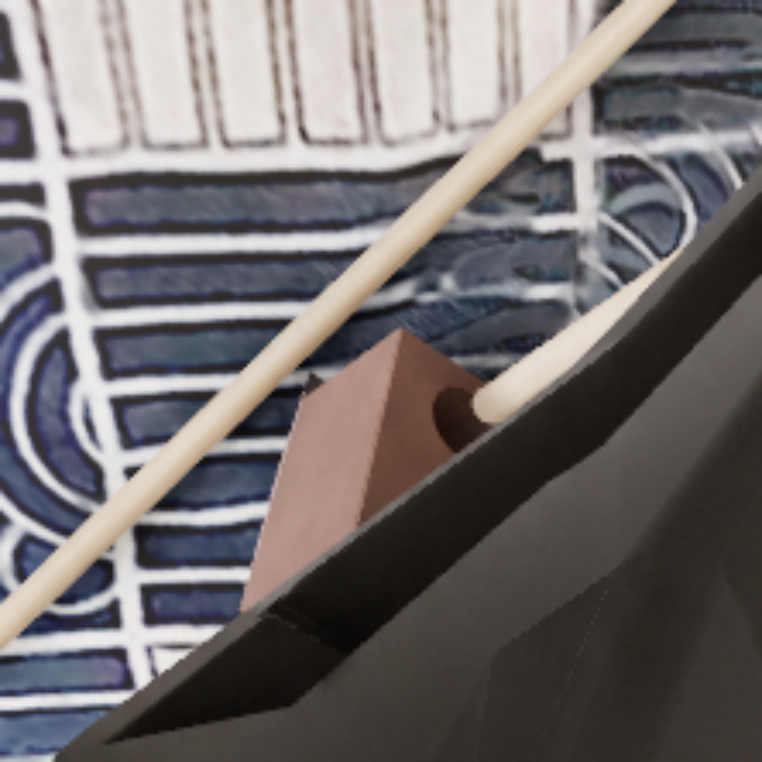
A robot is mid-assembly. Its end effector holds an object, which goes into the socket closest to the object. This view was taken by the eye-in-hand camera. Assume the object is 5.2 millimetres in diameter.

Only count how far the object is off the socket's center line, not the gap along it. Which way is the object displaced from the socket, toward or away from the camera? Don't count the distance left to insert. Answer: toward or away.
away

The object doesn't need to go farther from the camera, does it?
No, it doesn't.

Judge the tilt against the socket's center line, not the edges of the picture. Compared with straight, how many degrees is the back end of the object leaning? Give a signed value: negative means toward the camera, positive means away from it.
-16°
